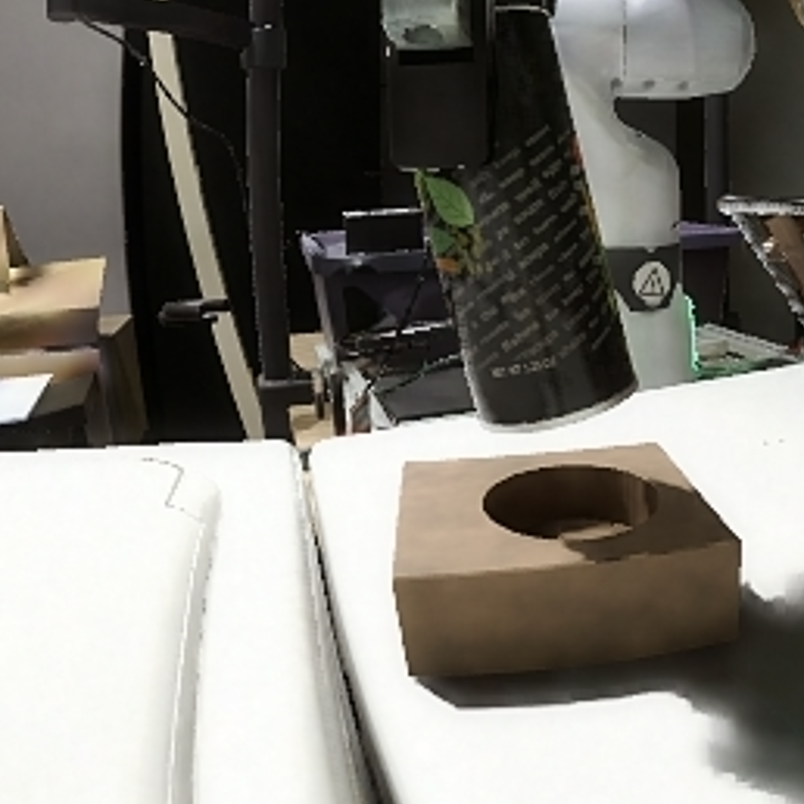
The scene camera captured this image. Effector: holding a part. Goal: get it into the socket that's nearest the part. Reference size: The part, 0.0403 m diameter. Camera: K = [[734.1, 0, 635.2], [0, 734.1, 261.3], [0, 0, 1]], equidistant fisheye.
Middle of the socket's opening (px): (570, 498)
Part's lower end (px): (558, 403)
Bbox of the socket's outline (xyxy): [482, 464, 659, 540]
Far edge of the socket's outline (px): (569, 465)
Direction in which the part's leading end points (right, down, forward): [0.23, 0.97, 0.11]
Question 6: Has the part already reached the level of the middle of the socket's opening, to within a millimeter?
No
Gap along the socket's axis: 24.6 mm
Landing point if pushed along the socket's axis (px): (562, 494)
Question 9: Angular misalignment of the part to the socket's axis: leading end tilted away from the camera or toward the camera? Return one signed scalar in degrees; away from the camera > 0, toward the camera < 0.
-1.7
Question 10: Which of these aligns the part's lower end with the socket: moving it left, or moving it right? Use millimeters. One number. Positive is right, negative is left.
2.1
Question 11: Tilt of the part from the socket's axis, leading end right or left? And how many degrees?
Right, 12.8 deg
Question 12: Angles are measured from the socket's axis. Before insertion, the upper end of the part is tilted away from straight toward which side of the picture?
Left
